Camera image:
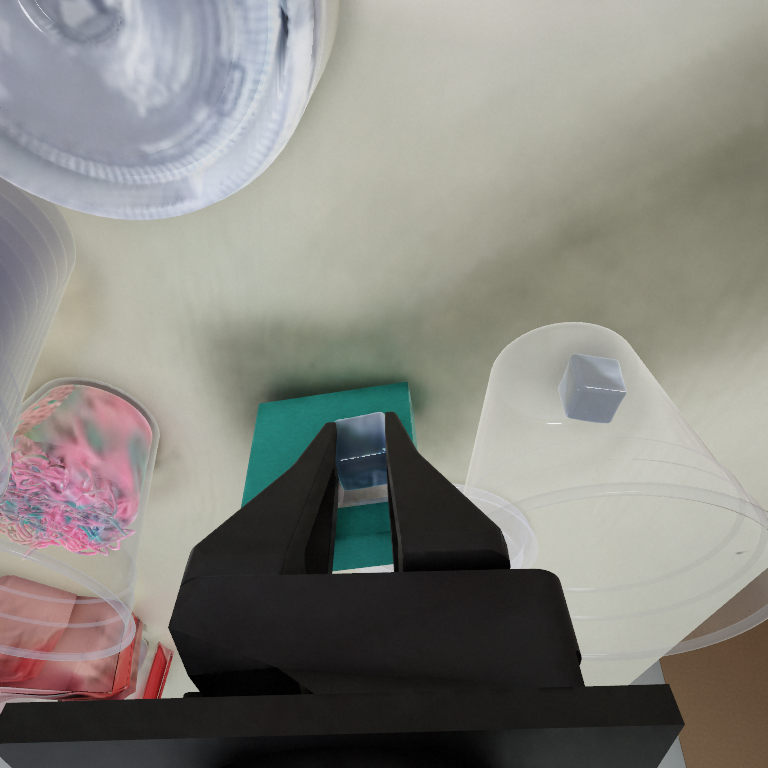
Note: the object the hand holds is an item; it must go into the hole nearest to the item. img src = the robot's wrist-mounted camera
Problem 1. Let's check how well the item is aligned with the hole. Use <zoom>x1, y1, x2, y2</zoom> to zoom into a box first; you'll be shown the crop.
<zoom>310, 420, 460, 570</zoom>
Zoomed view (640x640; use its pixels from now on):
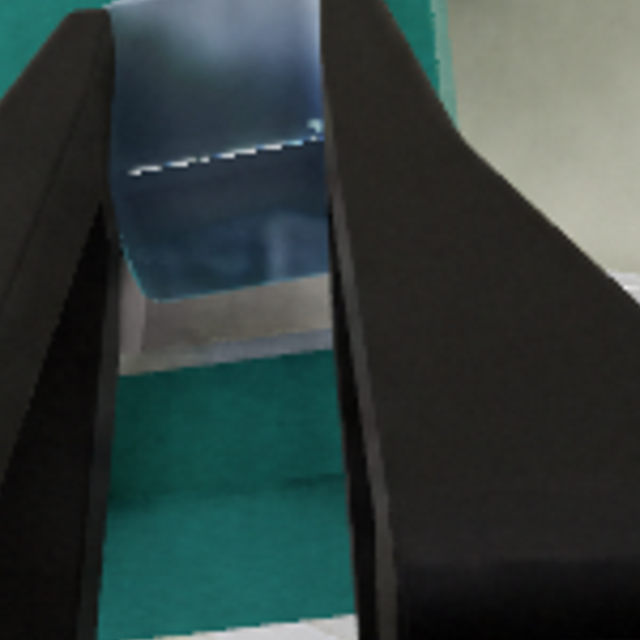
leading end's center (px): (253, 198)
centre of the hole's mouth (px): (237, 234)
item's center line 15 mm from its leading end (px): (216, 87)
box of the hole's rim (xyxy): [106, 120, 372, 357]
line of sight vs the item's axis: 35.0°
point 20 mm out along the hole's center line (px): (186, 73)
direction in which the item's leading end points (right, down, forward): [0.16, 0.65, 0.74]
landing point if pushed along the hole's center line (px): (267, 246)
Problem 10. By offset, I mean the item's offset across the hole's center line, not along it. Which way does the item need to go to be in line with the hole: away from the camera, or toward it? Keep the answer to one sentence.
It needs to go away from the camera.
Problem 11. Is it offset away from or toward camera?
Toward
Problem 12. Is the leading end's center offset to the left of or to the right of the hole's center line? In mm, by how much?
right, 2.1 mm
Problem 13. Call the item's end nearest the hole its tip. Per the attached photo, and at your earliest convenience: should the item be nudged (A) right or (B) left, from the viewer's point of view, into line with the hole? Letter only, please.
B
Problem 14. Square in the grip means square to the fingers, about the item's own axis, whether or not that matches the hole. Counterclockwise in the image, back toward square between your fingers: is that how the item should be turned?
No
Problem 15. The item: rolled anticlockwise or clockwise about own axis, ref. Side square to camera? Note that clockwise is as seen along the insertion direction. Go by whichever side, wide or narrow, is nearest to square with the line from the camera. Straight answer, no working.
clockwise
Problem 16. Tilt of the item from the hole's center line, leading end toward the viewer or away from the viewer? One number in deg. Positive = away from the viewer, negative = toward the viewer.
5.0
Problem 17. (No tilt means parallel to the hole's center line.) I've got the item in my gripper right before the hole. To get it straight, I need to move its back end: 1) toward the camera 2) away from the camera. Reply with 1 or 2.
2
